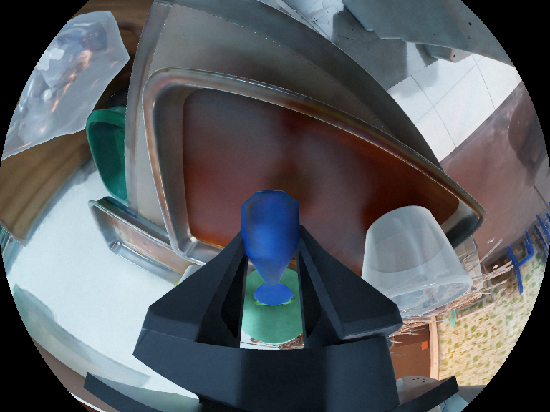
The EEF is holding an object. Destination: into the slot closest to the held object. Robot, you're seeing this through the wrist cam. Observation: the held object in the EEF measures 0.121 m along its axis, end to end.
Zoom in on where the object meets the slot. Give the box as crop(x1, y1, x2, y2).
crop(210, 200, 340, 330)
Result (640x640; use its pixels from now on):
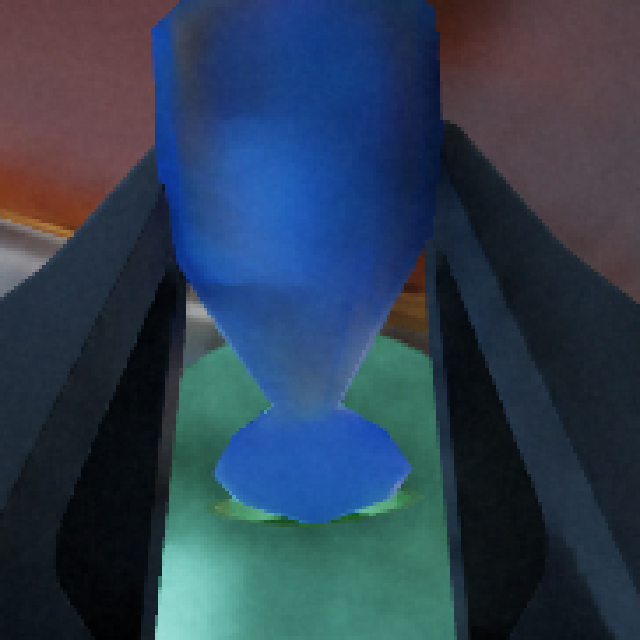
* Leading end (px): (315, 515)
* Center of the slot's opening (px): (313, 505)
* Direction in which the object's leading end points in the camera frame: [0.01, 0.79, 0.62]
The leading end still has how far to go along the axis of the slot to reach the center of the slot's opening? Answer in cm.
Can't tell exactly from nearly end-on: about 0.00 to 2.00 cm. A side view would help.
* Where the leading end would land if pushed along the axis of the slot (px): (315, 523)
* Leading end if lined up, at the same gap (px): (312, 497)
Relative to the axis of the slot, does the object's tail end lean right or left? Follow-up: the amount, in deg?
0 deg
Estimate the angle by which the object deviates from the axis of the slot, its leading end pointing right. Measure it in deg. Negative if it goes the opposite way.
0
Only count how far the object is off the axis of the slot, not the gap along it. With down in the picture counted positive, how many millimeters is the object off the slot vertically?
3.7 mm
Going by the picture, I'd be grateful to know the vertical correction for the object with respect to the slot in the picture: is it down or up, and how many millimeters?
Up, 3.7 mm
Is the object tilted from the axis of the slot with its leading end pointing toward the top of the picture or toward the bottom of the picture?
Down
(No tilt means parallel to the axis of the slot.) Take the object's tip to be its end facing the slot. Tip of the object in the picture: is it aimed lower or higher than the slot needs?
lower
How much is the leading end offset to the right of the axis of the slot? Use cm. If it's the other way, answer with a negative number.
+0.04
